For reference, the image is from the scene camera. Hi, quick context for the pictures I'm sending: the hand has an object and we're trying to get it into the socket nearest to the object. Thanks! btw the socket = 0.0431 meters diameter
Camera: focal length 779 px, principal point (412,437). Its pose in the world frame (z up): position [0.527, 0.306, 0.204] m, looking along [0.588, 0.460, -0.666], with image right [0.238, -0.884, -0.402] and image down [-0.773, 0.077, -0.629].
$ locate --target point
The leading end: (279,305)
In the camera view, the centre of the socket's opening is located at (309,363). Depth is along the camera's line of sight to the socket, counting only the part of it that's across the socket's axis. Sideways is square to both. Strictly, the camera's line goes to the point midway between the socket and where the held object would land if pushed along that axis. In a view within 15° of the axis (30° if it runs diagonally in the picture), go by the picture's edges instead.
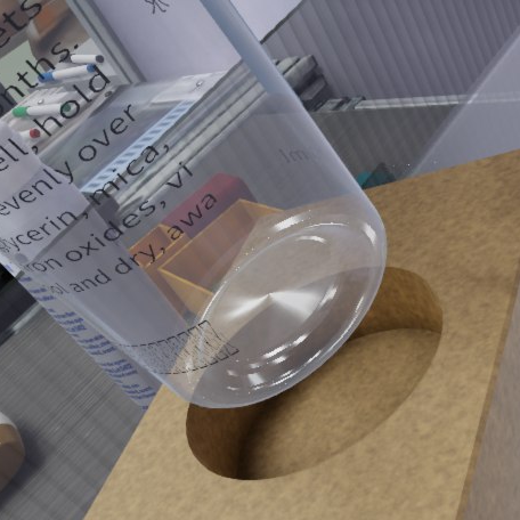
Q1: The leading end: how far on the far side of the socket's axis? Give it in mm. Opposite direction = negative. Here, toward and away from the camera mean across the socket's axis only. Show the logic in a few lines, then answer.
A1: Leading end at (279,305), socket at (309,363)
Gap along the axis ≈ 9.9 mm
Pushed straight in, it lands at (313,354)
Its miss has a component of 4.8 px further from the camera
Scale that way ≈ 3.67 px/mm
Offset = 4.8 / 3.67 = 1.3 mm
Answer: 1.3

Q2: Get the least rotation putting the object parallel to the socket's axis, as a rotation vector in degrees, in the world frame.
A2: [3, 8, 0]

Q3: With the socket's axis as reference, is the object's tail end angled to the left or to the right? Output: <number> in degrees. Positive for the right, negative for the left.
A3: -7

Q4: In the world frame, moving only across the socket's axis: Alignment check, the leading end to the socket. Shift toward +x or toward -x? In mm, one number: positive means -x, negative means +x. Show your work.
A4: Move to the right ≈ -1.3 mm, along [0.67, -0.75, 0.00]
Move further from the camera ≈ -1.3 mm, along [0.75, 0.67, 0.00]
x: -1.3 × 0.67 + -1.3 × 0.75 = -1.8 mm
Answer: 1.8

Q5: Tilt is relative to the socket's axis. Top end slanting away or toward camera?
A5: toward

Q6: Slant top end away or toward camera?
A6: away

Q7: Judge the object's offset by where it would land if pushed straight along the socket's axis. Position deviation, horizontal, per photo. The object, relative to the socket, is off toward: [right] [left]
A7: Right

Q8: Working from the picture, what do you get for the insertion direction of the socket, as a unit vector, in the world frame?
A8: [0.00, 0.00, -1.00]

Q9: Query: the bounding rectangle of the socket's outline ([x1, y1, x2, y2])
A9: [186, 266, 442, 480]

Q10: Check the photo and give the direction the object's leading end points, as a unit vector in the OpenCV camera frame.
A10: [0.47, 0.51, 0.72]

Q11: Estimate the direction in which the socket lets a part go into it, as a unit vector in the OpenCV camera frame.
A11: [0.40, 0.63, 0.67]

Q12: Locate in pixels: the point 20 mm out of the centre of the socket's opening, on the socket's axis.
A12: (234,257)

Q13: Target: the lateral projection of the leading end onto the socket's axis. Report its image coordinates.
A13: (274,314)
